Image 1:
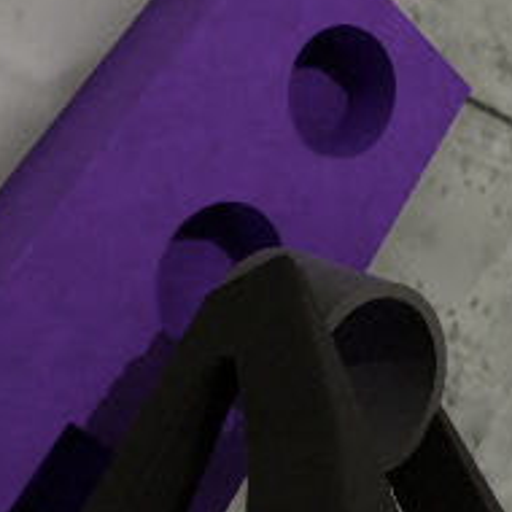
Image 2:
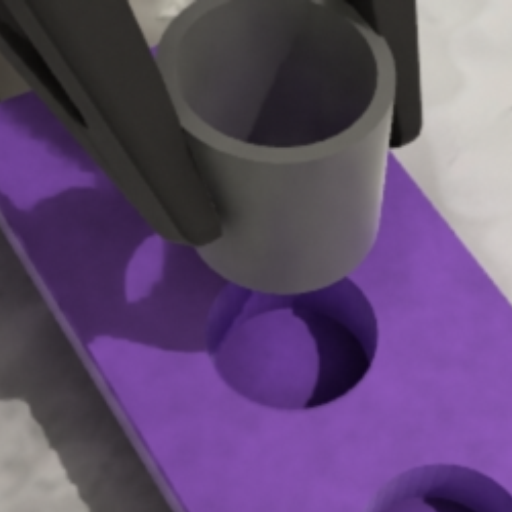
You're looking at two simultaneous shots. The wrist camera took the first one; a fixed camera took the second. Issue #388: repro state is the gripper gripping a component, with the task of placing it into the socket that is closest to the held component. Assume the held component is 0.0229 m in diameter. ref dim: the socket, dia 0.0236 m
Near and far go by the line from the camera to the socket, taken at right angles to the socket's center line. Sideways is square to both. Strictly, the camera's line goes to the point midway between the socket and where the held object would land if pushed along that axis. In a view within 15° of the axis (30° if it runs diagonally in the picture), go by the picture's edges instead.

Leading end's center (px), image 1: (271, 330)
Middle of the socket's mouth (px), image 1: (222, 277)
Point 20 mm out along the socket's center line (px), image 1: (291, 304)
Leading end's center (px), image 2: (283, 211)
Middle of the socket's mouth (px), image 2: (293, 331)
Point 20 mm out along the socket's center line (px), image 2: (292, 253)
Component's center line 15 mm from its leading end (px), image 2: (280, 129)
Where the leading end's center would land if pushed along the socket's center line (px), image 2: (286, 300)
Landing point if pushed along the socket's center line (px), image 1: (198, 297)
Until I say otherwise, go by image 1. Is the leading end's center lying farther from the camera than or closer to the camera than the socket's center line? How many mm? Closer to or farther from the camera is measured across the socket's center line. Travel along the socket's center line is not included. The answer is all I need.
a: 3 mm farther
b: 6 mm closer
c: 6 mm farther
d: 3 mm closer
d
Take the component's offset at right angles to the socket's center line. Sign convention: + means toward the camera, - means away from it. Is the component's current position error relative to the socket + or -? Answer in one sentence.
The error is +.
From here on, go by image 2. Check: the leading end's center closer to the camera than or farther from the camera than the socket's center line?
Farther
